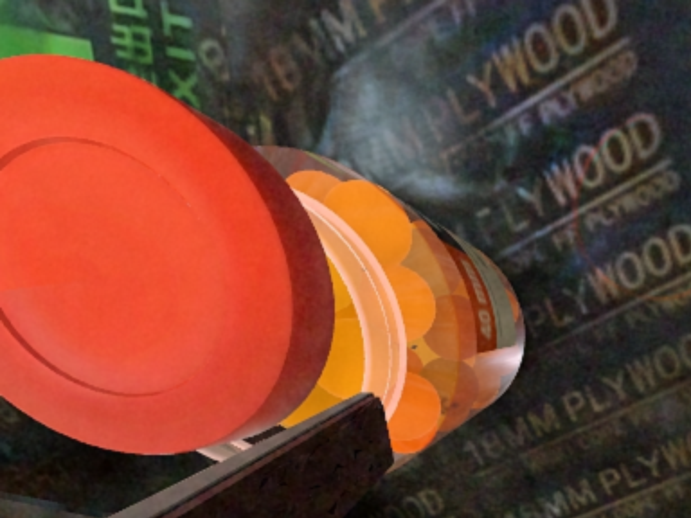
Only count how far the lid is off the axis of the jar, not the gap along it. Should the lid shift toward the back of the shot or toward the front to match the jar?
Toward the front
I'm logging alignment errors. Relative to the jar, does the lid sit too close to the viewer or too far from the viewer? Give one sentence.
It sits too far from the viewer.
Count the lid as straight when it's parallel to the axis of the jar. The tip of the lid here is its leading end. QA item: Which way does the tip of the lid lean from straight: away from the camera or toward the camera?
The tip leans 4° away from the camera.
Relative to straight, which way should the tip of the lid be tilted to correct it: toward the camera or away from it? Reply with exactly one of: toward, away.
toward
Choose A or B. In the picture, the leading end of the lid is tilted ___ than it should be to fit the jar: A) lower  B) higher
A
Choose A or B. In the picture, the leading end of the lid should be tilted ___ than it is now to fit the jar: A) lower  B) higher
B
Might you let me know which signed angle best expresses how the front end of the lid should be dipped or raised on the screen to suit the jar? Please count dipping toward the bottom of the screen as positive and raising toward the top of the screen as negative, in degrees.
-3°
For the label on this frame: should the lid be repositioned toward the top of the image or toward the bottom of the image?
Bottom
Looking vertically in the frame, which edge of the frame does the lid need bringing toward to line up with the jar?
The bottom edge
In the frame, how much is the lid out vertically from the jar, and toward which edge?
18.7 mm, toward the top edge
